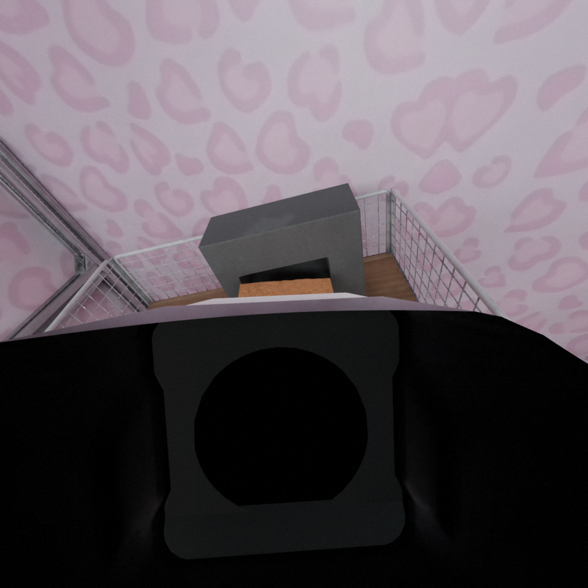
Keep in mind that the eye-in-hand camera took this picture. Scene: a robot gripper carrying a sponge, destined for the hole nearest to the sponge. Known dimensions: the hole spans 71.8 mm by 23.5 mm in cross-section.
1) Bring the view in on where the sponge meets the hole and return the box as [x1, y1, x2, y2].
[200, 190, 360, 350]
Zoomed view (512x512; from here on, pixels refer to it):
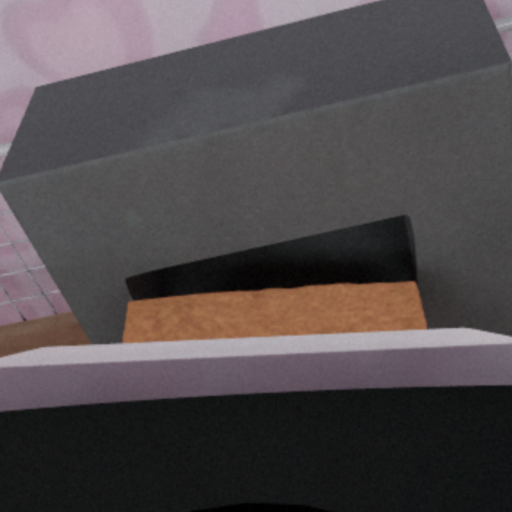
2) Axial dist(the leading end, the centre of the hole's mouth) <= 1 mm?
No
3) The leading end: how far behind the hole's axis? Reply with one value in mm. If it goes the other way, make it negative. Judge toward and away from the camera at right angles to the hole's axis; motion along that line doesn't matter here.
-0.1
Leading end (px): (273, 310)
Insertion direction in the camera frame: [-0.03, -0.70, 0.72]
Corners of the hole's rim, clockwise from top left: (120, 275), (409, 214), (423, 287), (154, 340)
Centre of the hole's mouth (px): (274, 282)
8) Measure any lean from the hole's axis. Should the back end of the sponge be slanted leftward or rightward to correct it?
It should be slanted leftward.
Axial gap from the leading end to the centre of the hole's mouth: 10.4 mm
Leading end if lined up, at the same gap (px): (274, 310)
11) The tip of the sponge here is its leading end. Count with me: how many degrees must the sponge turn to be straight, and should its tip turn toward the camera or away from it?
5 degrees, away from the camera.
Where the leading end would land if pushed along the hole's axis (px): (273, 281)
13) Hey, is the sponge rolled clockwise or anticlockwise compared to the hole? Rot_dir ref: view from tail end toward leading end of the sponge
Clockwise
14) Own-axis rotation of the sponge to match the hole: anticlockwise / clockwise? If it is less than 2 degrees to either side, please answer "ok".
Anticlockwise
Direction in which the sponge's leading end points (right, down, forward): [-0.05, -0.75, 0.66]
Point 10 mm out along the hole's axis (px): (274, 309)
